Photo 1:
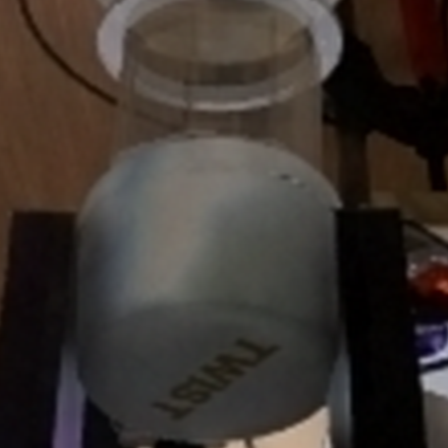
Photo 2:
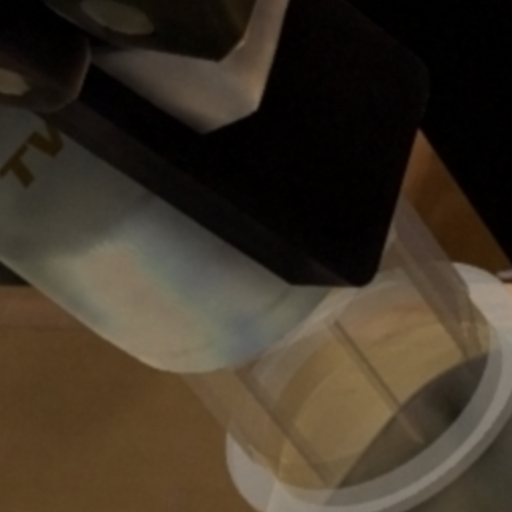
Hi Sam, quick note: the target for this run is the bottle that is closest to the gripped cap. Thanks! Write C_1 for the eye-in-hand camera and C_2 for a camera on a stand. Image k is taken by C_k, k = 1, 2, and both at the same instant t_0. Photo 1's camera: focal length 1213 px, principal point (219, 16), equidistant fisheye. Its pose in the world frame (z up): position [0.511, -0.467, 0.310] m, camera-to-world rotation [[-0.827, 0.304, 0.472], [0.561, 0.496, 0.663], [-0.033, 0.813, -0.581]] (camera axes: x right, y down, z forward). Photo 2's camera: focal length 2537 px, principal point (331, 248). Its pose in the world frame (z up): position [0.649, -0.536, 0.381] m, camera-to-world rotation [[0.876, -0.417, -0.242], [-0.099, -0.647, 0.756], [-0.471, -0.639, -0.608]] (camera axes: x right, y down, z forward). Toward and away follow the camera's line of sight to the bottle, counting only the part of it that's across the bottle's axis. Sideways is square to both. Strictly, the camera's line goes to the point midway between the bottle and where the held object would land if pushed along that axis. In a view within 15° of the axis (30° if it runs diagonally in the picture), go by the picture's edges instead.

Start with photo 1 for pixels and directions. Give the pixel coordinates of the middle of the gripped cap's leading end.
(211, 229)
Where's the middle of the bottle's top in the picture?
(213, 183)
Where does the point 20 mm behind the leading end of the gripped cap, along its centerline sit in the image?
(209, 368)
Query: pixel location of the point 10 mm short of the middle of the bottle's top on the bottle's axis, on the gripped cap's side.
(211, 258)
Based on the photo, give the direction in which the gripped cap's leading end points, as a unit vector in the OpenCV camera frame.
[0.01, -0.64, 0.77]
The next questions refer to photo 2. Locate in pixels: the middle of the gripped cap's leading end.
(237, 213)
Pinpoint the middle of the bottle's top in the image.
(271, 255)
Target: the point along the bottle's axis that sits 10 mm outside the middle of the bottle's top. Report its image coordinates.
(217, 184)
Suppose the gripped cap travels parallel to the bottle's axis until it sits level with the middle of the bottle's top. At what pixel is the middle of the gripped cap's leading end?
(271, 257)
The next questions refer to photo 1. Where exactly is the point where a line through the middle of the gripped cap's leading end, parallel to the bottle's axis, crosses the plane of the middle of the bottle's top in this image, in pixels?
(213, 183)
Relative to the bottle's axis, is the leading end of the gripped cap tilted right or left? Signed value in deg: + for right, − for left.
-1
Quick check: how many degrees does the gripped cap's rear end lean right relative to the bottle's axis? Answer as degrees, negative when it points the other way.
1
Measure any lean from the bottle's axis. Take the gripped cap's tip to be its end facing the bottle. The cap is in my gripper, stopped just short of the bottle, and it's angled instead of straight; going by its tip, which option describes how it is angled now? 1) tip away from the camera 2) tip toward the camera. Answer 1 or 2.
1
